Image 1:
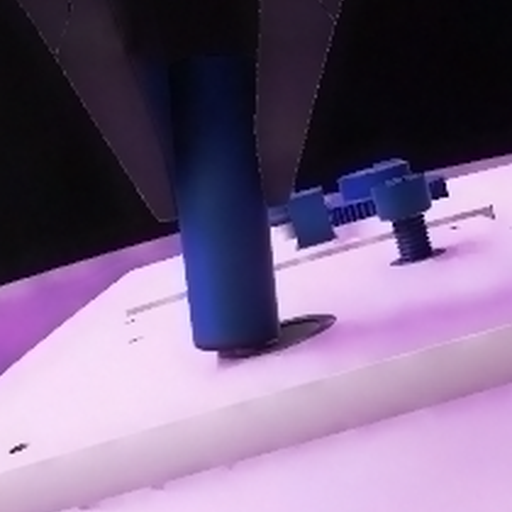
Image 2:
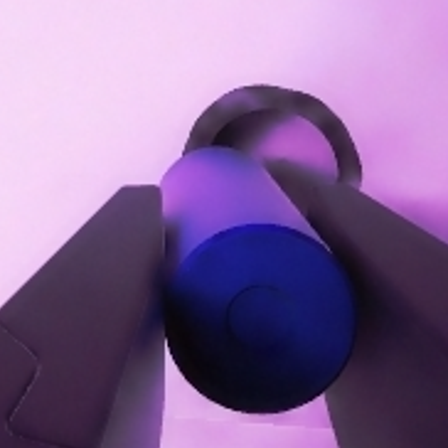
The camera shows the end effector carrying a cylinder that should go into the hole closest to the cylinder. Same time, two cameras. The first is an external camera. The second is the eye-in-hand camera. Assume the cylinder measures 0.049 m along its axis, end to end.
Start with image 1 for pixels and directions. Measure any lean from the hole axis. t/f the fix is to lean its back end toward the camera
true
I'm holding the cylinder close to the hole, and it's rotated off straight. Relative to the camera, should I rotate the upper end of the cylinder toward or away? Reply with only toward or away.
toward
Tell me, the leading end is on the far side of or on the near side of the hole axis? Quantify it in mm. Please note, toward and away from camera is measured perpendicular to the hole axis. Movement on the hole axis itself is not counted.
3.1 mm to the near side
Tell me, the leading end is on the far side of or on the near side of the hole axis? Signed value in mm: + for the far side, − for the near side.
-3.1
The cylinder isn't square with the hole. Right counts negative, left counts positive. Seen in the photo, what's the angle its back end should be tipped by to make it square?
11°
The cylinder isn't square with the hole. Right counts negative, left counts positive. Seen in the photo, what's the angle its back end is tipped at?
-11°
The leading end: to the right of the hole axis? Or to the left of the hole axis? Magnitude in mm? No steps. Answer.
7.1 mm left
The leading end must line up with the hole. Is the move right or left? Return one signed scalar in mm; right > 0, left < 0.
7.1
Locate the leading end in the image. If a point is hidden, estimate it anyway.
[237, 342]
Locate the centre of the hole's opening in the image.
[276, 335]
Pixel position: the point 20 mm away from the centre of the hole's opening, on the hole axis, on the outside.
[244, 229]
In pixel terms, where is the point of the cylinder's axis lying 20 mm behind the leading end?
[225, 228]
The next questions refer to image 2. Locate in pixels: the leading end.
[216, 207]
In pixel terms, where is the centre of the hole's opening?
[269, 174]
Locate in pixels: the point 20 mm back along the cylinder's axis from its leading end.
[230, 242]
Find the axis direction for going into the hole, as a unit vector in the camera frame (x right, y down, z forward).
[0.22, -0.11, 0.97]
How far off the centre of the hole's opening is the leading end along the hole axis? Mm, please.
1.7 mm
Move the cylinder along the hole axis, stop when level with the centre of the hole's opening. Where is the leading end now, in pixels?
[217, 204]
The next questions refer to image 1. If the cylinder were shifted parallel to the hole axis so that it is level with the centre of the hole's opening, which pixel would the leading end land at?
[240, 351]
